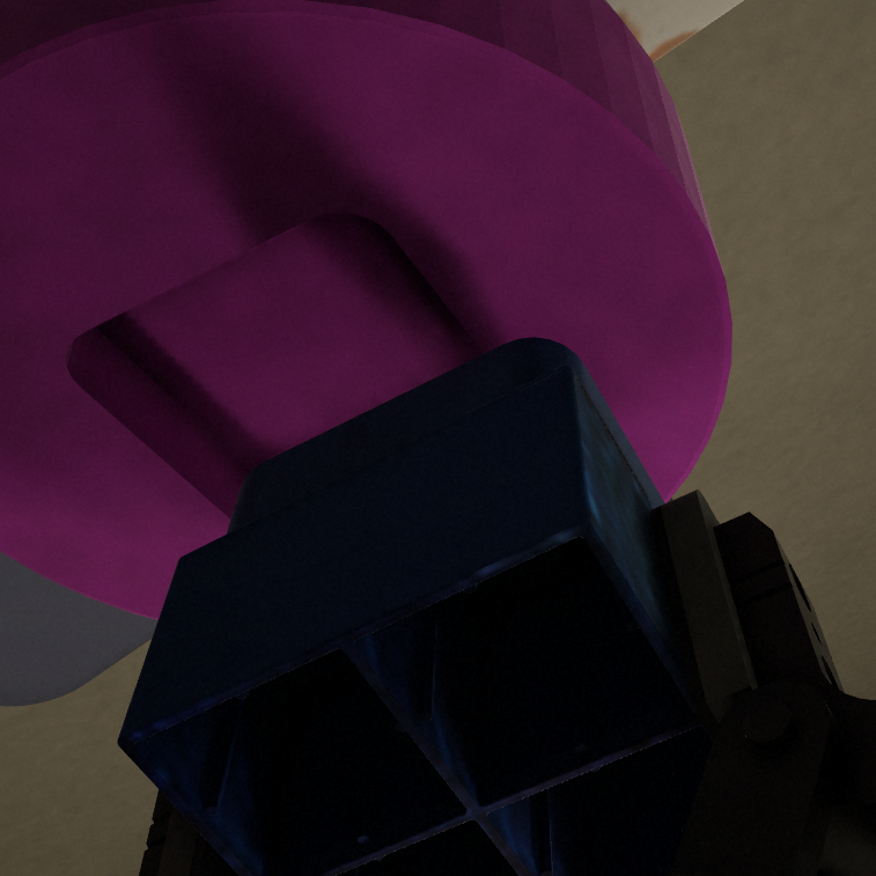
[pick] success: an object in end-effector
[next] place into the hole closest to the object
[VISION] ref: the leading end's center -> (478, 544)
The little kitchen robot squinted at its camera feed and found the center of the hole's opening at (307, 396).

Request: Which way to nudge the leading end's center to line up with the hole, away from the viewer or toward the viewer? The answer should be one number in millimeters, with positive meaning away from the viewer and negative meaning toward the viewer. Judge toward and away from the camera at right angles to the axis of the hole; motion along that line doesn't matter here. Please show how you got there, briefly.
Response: Leading end at (478, 544), hole at (307, 396)
Gap along the axis ≈ 29.1 mm
Pushed straight in, it lands at (470, 411)
Its miss has a component of 14.8 px away from the viewer
Scale that way ≈ 4.18 px/mm
Offset = 14.8 / 4.18 = 3.5 mm
So: -3.5
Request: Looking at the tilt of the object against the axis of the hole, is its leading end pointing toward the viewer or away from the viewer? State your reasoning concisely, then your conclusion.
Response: If it were straight, the object would be seen about 51° from end-on
It's seen about 36° from end-on
Its rear end leans 51 - 36 = 15° toward the viewer, so its leading end points away from the viewer
So: Away
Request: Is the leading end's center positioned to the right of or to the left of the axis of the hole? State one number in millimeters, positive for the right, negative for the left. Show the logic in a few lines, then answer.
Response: Leading end at (478, 544), hole at (307, 396)
Gap along the axis ≈ 29.1 mm
Pushed straight in, it lands at (470, 411)
Its miss has a component of 163.2 px to the right
Scale that way ≈ 5.94 px/mm
Offset = 163.2 / 5.94 = 27.5 mm
So: 27.5
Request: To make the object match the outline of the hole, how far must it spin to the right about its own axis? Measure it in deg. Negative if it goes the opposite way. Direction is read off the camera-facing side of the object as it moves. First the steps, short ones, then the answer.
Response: Across its leading end, its midline runs from (321, 616) to (645, 468)
Matched to the hole, that would run from (322, 617) to (644, 467)
So it's rolled about 1° to the right
So: -1
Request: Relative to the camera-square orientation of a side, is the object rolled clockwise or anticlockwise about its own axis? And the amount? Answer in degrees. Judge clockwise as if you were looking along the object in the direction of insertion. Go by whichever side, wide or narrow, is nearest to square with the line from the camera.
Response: 30° anticlockwise
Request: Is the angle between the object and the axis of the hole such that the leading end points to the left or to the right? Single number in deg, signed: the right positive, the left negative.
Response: 3
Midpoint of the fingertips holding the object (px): (473, 648)
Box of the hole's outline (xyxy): [42, 194, 548, 552]
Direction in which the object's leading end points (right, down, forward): [-0.02, -0.50, 0.87]
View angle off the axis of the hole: 45°
